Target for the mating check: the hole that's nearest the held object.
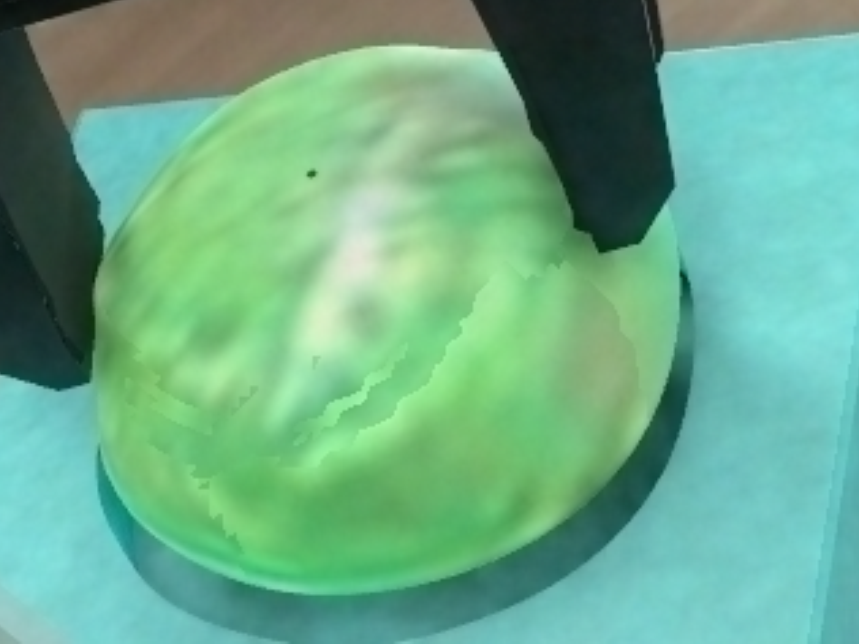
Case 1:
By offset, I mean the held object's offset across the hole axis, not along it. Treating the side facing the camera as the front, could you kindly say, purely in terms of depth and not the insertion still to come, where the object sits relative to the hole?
In front of it

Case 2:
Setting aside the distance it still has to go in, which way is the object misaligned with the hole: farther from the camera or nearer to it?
Nearer

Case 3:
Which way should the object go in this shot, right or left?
It should go left.

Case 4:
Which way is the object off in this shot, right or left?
It's off to the right.

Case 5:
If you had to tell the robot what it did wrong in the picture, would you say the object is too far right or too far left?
I'd say it's too far right.
